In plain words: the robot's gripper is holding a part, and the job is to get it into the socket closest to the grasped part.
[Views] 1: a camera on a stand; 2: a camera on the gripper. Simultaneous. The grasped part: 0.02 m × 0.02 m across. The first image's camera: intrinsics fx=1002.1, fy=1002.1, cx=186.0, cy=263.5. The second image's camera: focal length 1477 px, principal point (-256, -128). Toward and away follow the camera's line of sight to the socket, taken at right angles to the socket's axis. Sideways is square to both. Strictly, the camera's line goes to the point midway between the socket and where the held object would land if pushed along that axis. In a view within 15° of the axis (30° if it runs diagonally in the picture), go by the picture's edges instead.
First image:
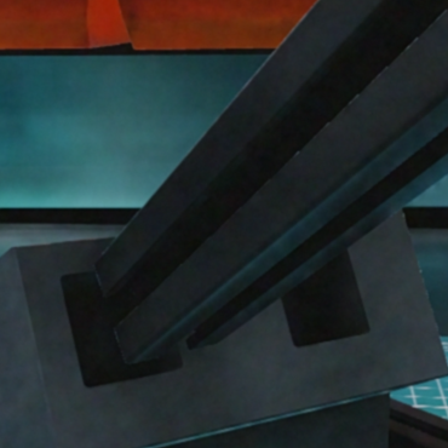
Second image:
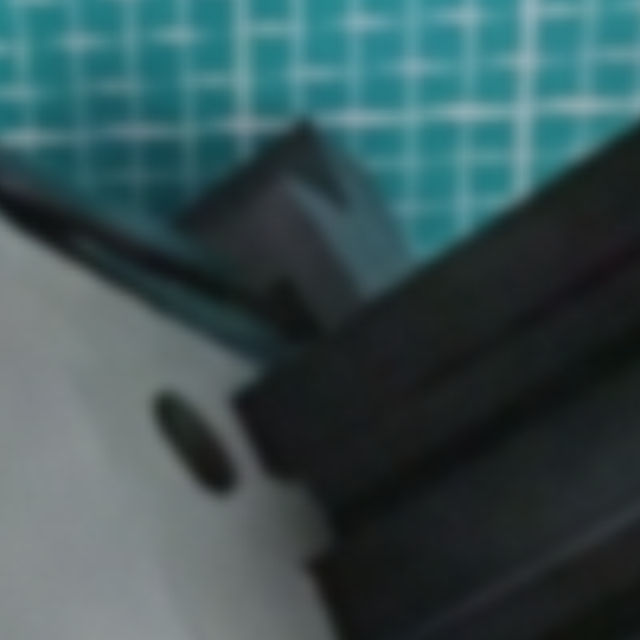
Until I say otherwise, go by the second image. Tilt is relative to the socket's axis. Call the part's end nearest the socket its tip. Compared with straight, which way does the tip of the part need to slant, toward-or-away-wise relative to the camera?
Toward the camera
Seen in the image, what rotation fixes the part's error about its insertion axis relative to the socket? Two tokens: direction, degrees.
clockwise 1.8
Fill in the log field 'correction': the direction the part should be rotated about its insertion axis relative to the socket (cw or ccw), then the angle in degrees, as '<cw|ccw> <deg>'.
cw 1.8
